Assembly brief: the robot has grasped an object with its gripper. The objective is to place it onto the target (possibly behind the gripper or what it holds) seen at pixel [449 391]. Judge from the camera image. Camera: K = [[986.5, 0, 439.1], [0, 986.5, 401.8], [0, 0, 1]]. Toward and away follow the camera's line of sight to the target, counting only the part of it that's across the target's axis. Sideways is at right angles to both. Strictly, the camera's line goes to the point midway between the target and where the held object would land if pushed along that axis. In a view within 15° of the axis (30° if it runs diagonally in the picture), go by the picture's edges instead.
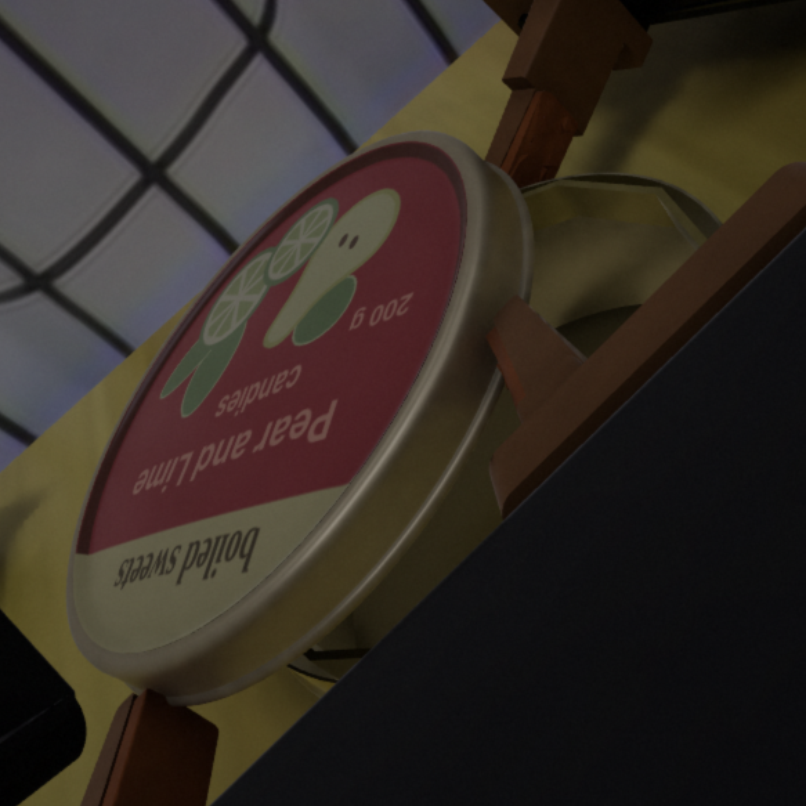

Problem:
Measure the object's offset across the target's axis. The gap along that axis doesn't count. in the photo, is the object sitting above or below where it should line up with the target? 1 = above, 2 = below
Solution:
2

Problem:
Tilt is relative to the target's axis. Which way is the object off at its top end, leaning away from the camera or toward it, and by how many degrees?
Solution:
Away from the camera, 4.3°

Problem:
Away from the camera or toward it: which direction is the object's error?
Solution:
Away from the camera.

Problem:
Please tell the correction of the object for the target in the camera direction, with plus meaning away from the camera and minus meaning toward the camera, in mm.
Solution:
-14 mm

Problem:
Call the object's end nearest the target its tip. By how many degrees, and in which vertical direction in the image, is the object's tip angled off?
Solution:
6.9° up

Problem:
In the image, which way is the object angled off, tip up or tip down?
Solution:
Tip up
